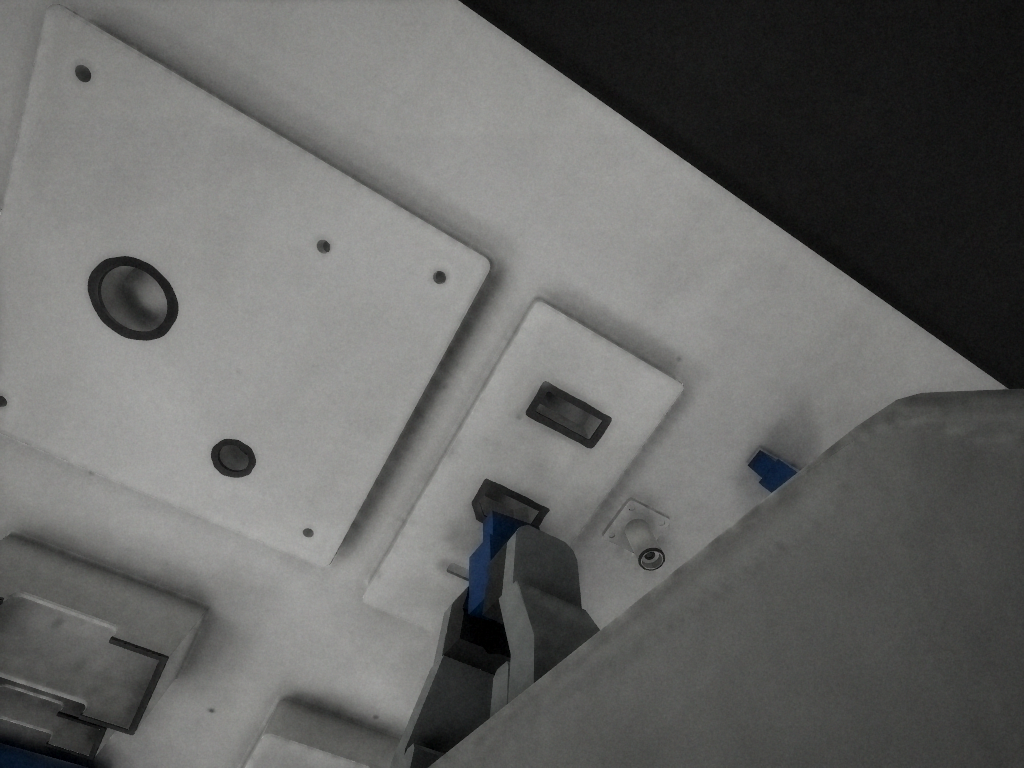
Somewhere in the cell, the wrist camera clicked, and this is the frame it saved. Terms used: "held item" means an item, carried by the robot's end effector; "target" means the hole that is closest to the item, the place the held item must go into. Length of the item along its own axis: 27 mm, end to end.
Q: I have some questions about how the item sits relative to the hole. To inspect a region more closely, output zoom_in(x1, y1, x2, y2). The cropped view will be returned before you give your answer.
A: zoom_in(460, 480, 560, 580)
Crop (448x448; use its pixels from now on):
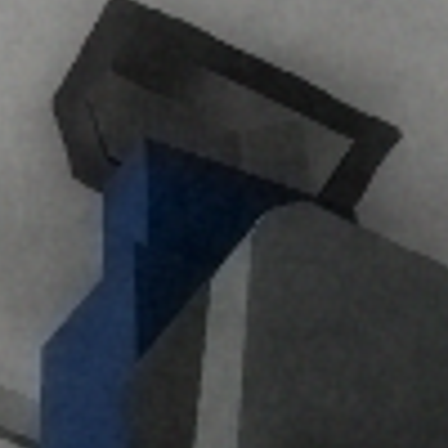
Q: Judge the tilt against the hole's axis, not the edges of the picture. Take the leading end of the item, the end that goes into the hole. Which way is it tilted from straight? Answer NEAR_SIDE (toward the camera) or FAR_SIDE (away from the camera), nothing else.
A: NEAR_SIDE
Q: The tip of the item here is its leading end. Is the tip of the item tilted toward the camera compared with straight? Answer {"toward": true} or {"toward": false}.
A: {"toward": true}
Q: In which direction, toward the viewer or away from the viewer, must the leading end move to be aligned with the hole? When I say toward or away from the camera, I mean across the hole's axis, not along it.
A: Toward
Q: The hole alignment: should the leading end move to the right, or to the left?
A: Left
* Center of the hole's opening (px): x=211, y=141
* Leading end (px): x=223, y=207
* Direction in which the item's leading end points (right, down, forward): [-0.06, -0.55, 0.83]
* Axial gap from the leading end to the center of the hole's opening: 3.9 mm
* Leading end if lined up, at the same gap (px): x=212, y=174
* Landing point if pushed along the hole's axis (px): x=221, y=173
